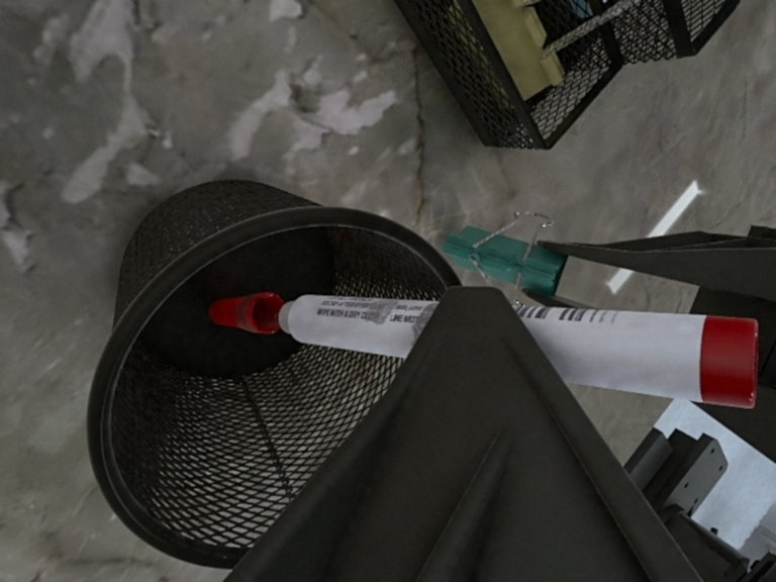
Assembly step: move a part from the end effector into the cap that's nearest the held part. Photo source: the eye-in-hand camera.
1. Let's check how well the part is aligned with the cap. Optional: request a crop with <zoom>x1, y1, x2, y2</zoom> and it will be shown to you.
<zoom>200, 250, 350, 400</zoom>
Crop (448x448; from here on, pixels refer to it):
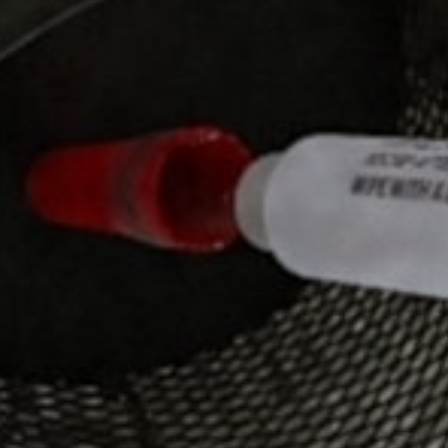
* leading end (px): [227, 197]
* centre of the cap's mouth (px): [206, 189]
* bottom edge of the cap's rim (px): [204, 245]
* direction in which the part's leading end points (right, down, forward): [-0.76, -0.02, 0.65]
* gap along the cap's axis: 12 mm
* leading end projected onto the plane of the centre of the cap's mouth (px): [163, 195]
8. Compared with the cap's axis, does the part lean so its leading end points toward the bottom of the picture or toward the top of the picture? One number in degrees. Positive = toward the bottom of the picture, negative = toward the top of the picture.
-2
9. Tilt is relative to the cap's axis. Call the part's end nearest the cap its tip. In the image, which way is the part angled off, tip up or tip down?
Tip up
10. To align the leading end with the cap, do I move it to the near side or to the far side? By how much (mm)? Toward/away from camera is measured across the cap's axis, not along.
6 mm to the far side
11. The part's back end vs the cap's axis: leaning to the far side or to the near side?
far side
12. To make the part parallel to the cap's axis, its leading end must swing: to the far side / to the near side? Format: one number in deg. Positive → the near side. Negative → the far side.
-2
